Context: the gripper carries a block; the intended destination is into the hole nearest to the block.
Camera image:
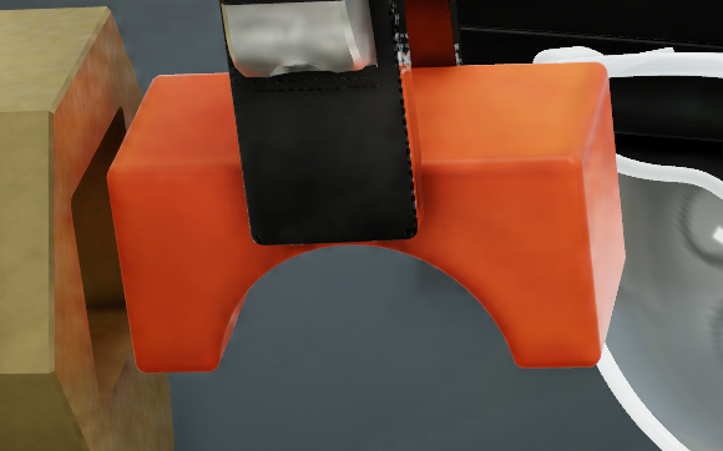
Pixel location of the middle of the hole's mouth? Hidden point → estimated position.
(112, 255)
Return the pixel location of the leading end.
(142, 222)
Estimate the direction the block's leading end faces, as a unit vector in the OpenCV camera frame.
[-0.97, 0.02, 0.25]
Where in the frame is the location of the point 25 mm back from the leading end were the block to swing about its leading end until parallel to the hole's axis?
(328, 218)
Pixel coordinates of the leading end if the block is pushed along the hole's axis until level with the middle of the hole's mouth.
(105, 223)
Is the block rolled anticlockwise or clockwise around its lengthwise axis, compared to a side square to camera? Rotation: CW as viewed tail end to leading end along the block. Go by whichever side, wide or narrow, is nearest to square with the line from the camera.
anticlockwise
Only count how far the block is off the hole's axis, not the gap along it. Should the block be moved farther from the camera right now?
Yes
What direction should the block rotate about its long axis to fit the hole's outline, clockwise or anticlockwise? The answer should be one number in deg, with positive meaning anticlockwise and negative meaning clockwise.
-1
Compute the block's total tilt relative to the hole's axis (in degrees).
0
